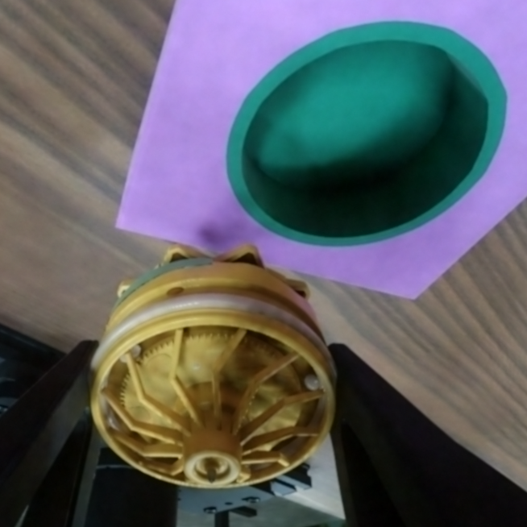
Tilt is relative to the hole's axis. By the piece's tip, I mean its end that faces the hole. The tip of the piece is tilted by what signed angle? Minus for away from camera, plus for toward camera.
-15°
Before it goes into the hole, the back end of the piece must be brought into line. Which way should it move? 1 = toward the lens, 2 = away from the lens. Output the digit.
2
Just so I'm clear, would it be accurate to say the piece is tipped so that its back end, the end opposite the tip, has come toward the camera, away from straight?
Yes
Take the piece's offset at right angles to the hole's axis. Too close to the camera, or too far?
Too far.
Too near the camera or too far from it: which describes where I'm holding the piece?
Too far from it.
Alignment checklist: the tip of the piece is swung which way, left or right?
left
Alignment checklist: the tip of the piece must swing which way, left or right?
right
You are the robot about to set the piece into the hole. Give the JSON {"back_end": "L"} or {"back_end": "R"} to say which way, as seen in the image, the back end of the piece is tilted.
{"back_end": "R"}
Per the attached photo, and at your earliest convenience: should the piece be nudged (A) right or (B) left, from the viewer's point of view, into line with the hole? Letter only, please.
A
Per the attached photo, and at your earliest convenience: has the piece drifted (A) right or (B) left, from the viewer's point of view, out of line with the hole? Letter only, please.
B
